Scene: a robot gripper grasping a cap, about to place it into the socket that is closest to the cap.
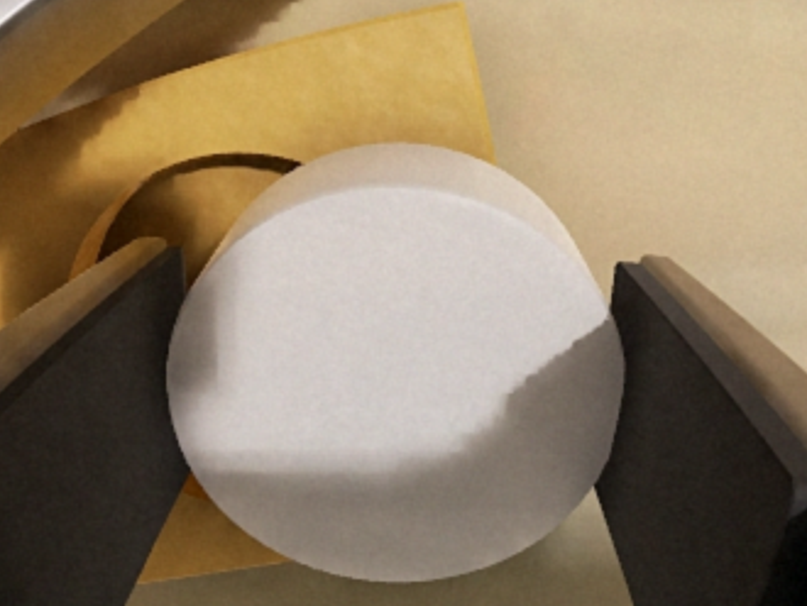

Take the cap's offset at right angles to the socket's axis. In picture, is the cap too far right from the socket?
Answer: Yes

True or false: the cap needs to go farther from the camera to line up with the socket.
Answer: True

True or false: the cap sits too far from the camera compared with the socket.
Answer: False

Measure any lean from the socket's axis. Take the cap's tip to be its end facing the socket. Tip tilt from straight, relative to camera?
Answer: 4° toward the camera.

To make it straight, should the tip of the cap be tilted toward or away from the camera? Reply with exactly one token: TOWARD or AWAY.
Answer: AWAY

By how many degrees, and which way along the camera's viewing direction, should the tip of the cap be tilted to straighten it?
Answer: 4° away from the camera

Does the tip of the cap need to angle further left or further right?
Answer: Further right

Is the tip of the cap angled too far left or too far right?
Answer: Too far left
